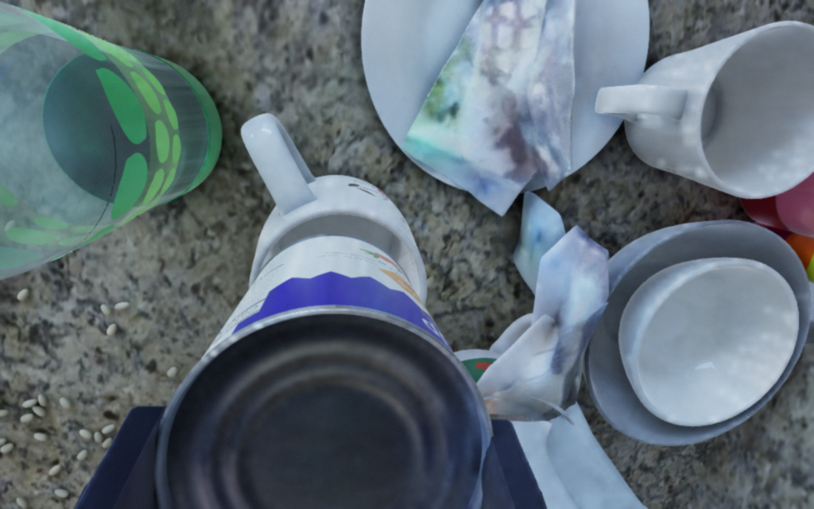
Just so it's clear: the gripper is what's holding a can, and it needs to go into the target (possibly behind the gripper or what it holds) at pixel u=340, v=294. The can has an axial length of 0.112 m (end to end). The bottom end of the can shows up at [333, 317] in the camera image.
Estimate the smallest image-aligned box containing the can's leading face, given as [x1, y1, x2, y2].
[245, 233, 416, 395]
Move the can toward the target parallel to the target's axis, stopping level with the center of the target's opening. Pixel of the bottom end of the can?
[332, 294]
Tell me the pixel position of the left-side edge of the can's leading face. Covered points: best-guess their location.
[246, 323]
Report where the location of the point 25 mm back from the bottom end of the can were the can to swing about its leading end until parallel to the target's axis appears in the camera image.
[334, 342]
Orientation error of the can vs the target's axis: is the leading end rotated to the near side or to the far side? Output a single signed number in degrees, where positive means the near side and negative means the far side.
-6
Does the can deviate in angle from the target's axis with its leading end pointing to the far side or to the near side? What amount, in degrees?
6° to the far side
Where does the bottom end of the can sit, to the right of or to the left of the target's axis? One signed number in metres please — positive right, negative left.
-0.0039
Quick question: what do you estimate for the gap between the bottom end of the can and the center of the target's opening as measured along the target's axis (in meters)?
0.0283
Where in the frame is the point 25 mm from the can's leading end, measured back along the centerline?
[333, 336]
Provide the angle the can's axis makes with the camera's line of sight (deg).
18
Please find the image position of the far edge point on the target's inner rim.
[344, 367]
